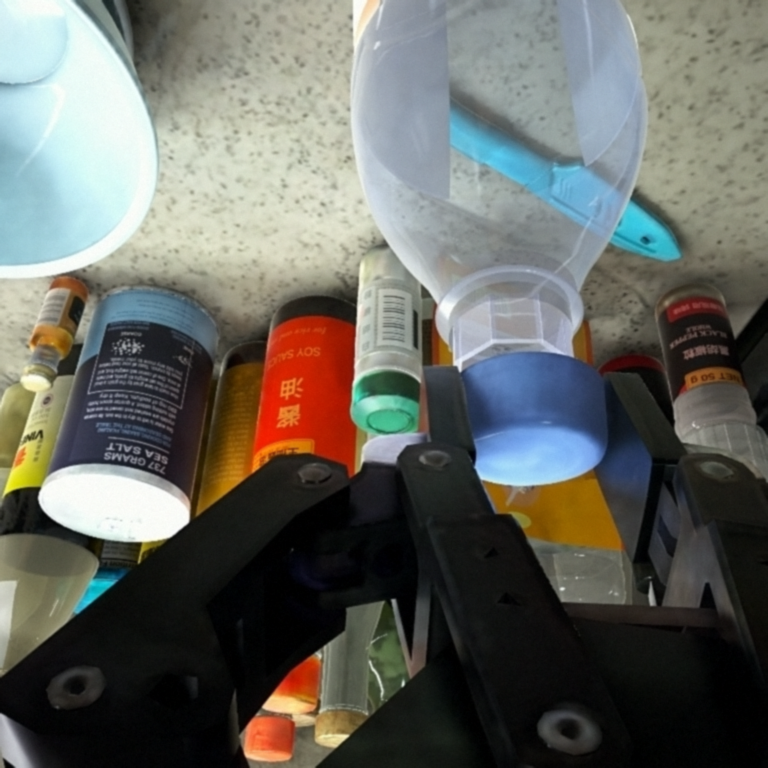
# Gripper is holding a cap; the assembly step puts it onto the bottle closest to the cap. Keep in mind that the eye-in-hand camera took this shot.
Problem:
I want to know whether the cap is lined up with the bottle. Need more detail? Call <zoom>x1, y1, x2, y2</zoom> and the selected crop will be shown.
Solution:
<zoom>420, 280, 660, 520</zoom>
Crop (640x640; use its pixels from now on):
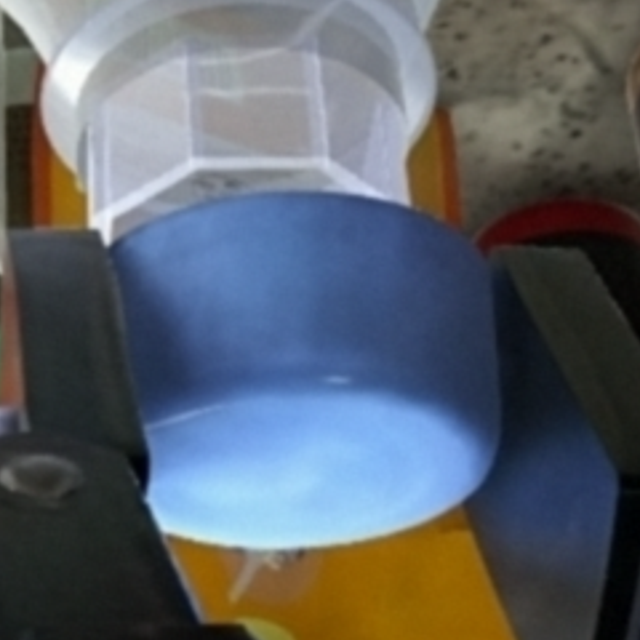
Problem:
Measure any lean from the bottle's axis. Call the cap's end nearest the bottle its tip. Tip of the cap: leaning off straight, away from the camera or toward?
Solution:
Toward
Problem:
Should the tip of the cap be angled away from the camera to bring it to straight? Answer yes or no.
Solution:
yes
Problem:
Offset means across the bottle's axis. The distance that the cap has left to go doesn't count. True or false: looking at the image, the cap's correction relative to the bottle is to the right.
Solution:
False
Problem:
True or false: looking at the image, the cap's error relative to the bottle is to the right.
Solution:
True
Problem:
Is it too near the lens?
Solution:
Yes
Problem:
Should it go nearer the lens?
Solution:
No
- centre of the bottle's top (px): [246, 253]
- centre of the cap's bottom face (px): [280, 297]
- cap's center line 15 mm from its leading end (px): [291, 471]
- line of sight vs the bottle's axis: 54°
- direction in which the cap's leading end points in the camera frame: [0.03, -0.87, 0.50]
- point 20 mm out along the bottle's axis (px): [262, 468]
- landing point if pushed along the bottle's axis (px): [275, 237]
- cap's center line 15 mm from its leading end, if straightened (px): [293, 462]
